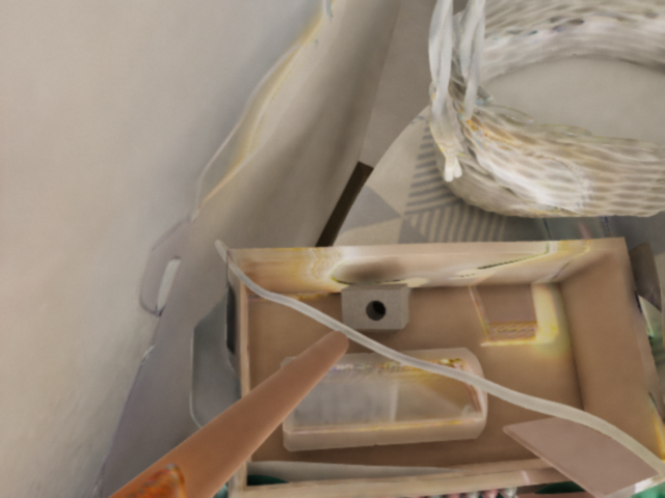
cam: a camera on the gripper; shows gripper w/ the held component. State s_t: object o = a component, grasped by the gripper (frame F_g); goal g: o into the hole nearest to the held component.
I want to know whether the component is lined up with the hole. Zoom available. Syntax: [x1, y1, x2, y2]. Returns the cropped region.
[260, 260, 420, 420]
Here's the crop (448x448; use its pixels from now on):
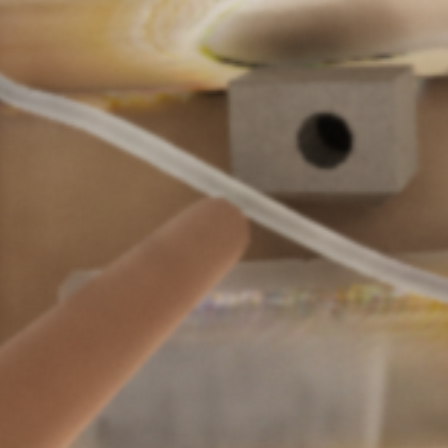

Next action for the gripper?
Swing the component's back end 6° to the left and 4° toward the bottom of the picture, pivoting on its leading end. Move the component 4.4 mm to the left and 3.1 mm toward the bottom of the picture. Then slide it straight in.

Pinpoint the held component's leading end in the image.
[214, 232]

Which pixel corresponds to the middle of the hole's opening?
[324, 140]

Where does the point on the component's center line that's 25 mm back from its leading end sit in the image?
[175, 267]

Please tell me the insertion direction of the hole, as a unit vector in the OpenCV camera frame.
[0.28, -0.06, 0.96]

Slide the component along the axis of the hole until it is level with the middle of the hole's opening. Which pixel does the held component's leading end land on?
[347, 125]

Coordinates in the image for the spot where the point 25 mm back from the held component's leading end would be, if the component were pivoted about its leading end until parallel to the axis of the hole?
[155, 279]
